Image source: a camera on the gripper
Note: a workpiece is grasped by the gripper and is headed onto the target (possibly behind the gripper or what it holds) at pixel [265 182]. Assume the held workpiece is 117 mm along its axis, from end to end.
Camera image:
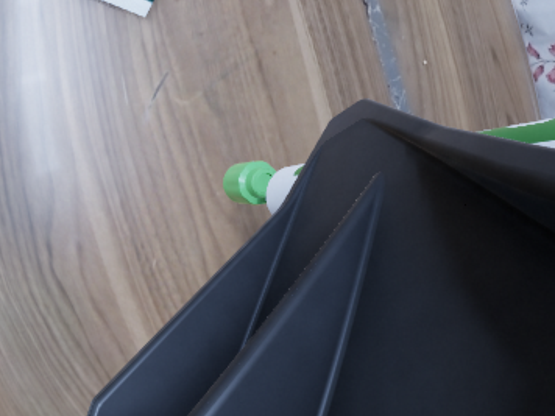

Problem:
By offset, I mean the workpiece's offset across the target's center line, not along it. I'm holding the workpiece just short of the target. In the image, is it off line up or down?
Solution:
down
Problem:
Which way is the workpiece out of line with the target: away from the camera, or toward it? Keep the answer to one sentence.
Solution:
It is out of line toward the camera.
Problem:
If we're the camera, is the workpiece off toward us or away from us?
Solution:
toward us
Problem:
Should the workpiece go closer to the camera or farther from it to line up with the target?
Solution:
Farther
